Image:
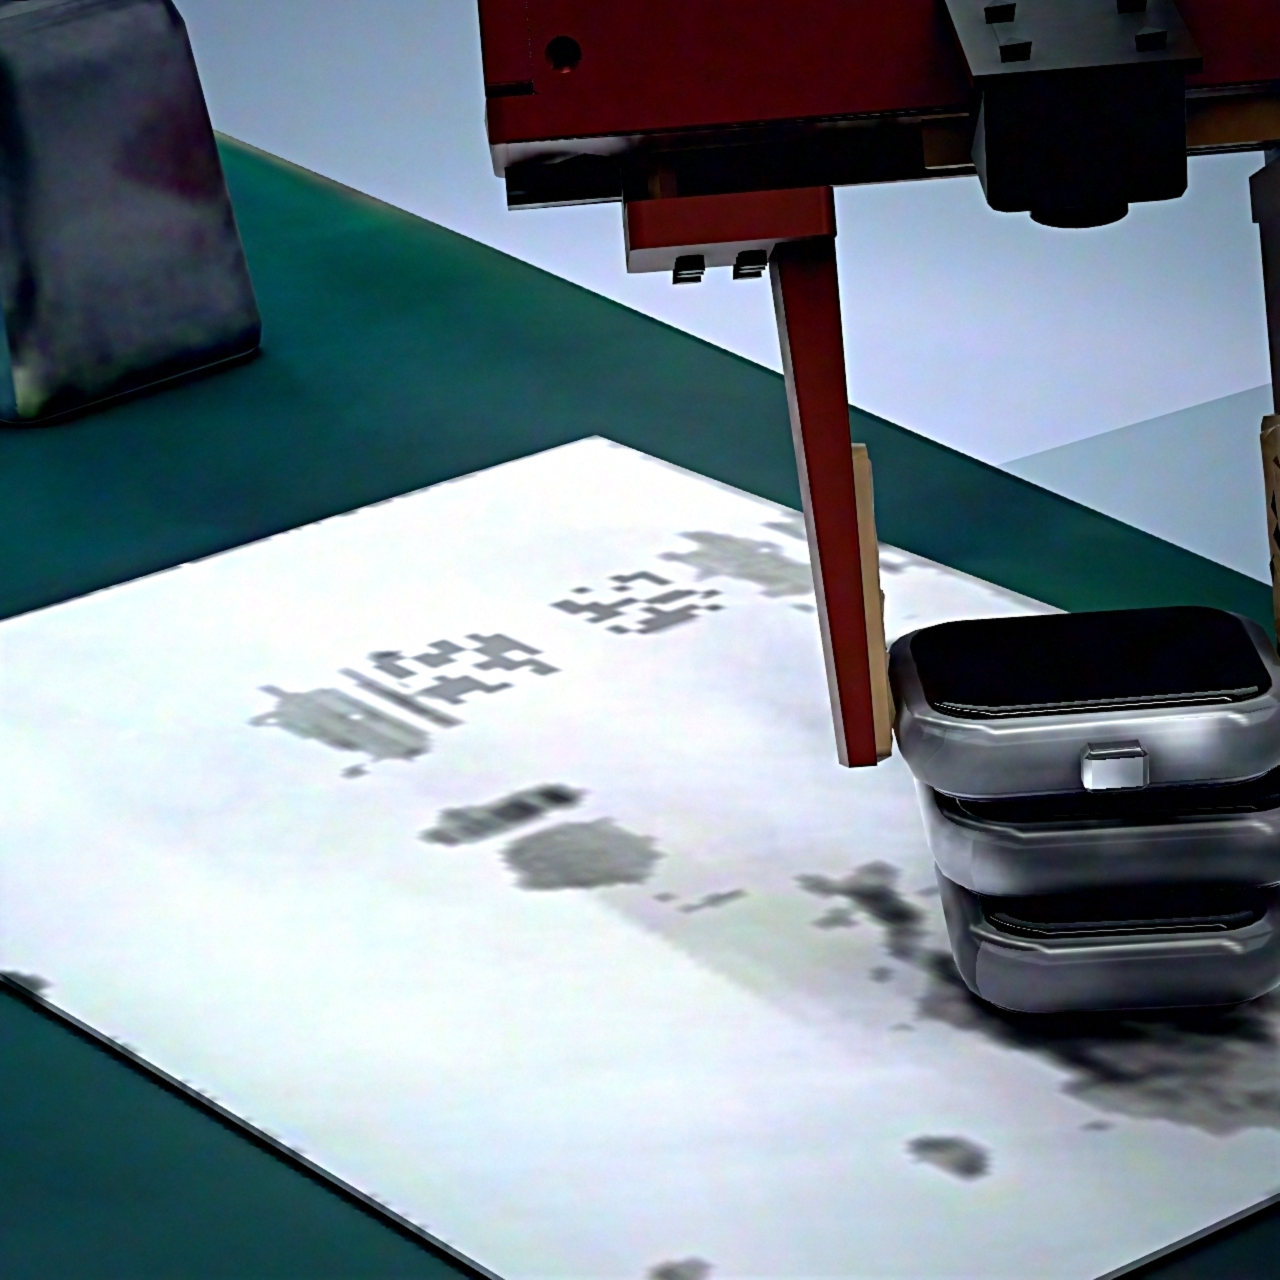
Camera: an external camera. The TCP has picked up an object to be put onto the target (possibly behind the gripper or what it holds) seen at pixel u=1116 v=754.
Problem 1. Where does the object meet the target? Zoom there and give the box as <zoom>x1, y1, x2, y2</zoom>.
<zoom>710, 420, 1280, 990</zoom>
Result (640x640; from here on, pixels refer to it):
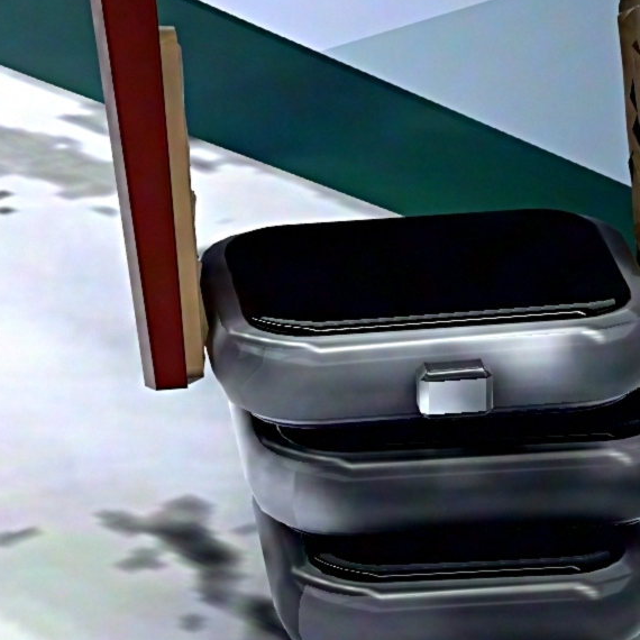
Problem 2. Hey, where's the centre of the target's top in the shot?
(456, 375)
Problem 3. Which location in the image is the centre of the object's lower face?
(426, 379)
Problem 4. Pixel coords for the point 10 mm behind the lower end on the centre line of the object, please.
(425, 297)
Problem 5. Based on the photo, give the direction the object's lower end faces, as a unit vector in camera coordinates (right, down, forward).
[0.05, 0.94, 0.33]
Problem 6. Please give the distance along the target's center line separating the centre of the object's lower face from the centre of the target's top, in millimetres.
1.8 mm
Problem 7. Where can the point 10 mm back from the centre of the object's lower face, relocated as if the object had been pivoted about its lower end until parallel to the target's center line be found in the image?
(427, 298)
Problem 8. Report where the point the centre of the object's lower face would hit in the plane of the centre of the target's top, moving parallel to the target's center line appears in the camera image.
(426, 393)
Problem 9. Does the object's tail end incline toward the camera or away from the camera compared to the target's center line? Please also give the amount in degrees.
away, 2°
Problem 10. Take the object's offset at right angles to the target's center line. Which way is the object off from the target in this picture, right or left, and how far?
Left, 3.3 mm
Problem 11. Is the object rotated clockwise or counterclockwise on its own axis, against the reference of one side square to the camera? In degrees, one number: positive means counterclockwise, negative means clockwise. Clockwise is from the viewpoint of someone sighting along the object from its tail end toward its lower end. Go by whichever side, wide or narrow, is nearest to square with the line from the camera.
+7
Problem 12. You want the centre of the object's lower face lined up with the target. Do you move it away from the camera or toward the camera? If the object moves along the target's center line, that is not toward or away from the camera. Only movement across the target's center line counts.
away
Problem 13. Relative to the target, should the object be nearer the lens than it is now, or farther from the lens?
Farther
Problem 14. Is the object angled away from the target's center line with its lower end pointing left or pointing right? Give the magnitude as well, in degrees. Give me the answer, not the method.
right, 1°
